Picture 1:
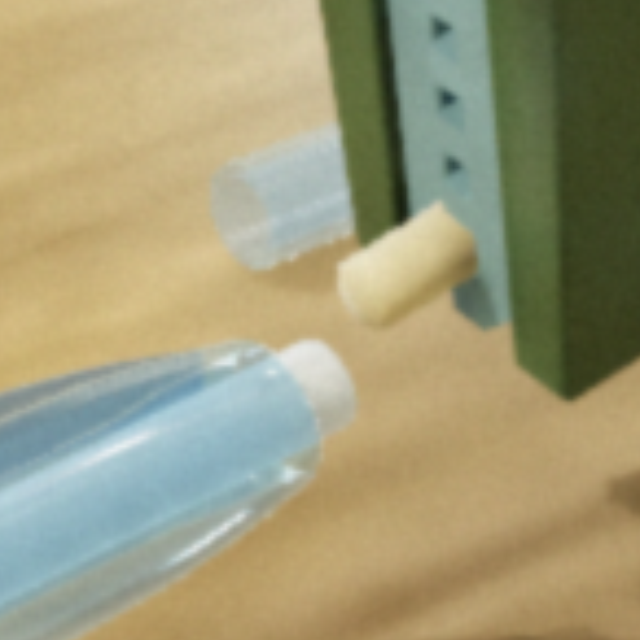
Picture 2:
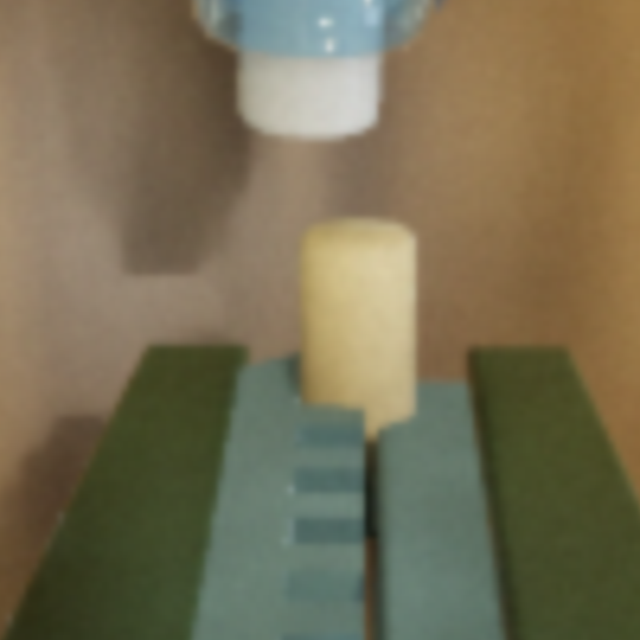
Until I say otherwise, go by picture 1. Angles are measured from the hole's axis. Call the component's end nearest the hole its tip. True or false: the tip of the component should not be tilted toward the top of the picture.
False
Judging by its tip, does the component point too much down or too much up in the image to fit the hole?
down
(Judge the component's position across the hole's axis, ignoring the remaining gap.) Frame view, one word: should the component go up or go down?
down
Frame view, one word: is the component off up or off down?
up
